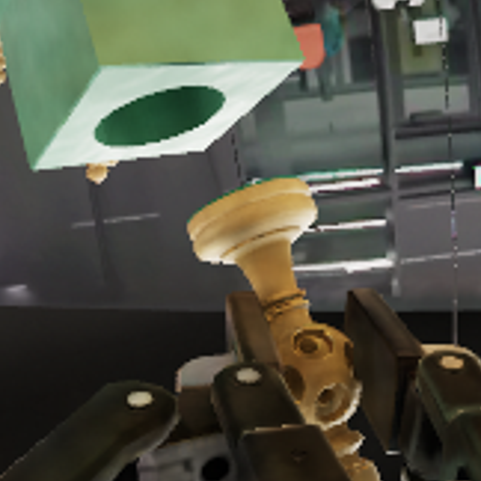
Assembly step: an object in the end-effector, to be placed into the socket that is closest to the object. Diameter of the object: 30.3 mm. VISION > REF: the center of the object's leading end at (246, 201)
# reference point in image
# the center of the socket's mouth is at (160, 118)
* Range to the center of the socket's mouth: 18.2 cm
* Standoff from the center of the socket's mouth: 26.9 mm
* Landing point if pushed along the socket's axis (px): (212, 100)
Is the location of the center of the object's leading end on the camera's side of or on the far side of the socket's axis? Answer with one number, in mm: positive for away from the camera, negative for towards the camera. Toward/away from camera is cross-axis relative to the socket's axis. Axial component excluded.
-1.0
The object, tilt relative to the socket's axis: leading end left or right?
Left
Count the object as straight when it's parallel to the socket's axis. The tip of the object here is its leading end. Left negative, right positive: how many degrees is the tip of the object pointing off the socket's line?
-2°
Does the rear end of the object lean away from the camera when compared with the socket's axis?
No
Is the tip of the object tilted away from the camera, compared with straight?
Yes
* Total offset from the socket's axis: 13.7 mm
